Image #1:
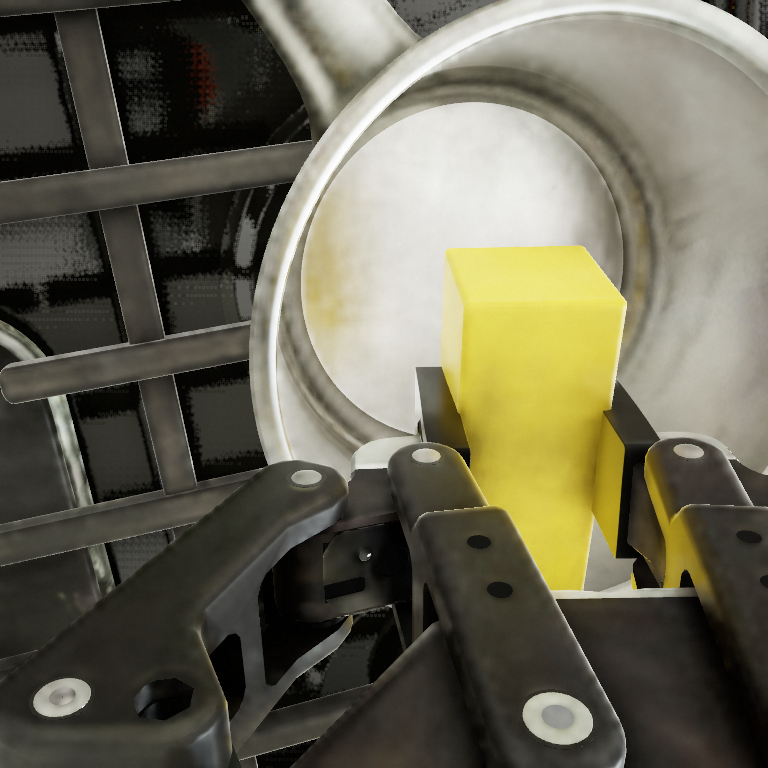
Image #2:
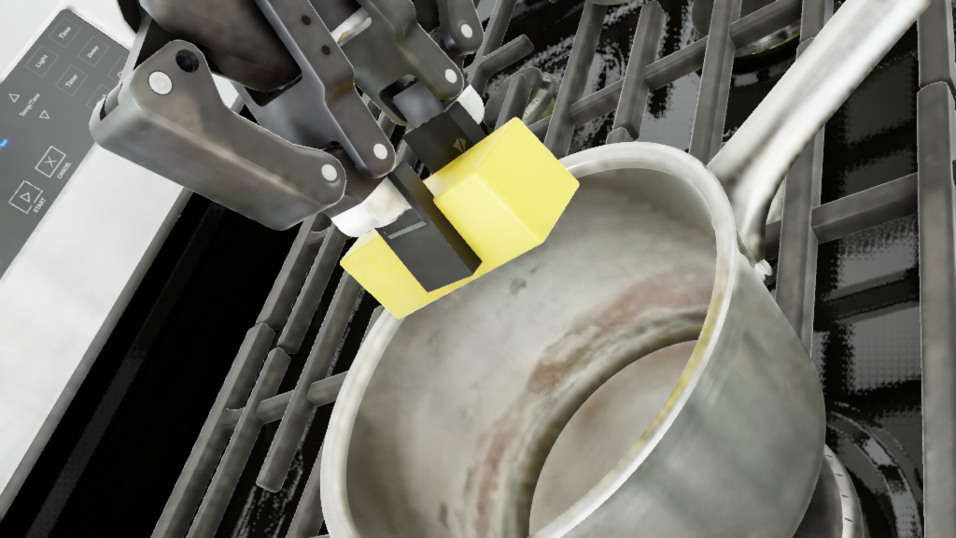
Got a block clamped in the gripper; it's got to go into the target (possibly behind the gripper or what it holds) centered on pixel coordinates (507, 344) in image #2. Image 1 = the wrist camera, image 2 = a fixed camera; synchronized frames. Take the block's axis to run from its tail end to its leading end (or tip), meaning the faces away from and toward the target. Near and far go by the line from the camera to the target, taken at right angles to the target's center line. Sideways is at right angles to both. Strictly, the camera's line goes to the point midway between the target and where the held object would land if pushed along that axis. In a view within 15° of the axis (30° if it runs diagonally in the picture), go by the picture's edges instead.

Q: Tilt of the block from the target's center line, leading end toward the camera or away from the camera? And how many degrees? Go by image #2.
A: 14° toward
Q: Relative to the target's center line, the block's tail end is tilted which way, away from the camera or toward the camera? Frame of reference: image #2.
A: Away
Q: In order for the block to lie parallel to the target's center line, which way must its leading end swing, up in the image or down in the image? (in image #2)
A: Up
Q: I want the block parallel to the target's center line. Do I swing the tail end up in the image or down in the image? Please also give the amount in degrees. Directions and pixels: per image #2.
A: 4° down
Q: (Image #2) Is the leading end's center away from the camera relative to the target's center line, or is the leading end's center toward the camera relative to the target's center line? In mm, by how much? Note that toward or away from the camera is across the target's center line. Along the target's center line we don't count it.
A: 22.6 mm away
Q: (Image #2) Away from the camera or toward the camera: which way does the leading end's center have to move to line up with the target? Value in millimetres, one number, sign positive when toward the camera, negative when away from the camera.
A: 22.6
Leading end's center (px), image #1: (500,416)
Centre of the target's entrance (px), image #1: (584,346)
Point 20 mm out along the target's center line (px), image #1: (629,375)
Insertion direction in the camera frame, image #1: [-0.25, -0.33, 0.91]
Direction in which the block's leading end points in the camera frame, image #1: [-0.06, -0.48, 0.87]
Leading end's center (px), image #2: (484,257)
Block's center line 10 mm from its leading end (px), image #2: (461,234)
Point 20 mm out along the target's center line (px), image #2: (462,305)
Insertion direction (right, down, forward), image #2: [0.67, 0.58, 0.47]
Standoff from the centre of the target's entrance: 13.1 mm
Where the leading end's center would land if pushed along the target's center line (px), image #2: (511,281)
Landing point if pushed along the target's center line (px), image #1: (478,395)
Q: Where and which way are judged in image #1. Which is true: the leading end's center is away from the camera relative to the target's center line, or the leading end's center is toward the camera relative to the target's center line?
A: Toward
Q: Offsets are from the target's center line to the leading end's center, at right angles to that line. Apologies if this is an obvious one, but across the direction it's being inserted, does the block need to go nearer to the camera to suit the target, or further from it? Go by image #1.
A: further
